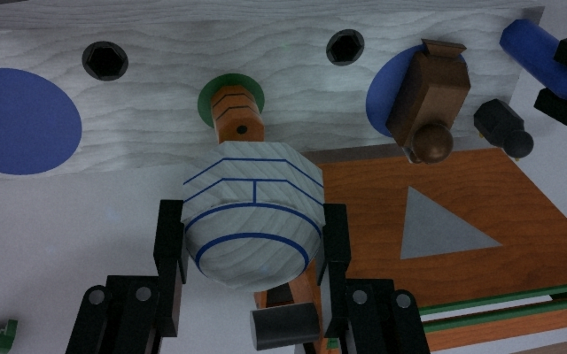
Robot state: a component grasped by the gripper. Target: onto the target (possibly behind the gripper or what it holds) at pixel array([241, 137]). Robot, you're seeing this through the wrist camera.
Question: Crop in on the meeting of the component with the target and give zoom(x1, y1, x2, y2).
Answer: zoom(110, 0, 410, 300)
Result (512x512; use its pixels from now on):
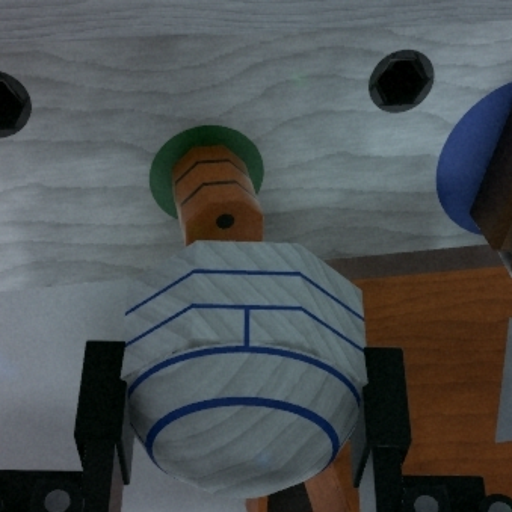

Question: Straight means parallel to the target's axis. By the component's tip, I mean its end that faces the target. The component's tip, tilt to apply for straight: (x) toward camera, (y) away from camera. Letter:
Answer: y

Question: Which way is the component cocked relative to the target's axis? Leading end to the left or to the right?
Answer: Right
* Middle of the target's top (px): [224, 234]
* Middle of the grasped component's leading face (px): [244, 314]
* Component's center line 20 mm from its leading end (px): [243, 416]
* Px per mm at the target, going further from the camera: 4.2
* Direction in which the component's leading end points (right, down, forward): [-0.02, -0.79, 0.61]
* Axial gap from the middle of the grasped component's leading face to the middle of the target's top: 24.6 mm
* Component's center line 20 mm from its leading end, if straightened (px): [268, 398]
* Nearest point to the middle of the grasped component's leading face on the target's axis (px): [248, 317]
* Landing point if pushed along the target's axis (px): [220, 231]
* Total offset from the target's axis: 1.0 mm
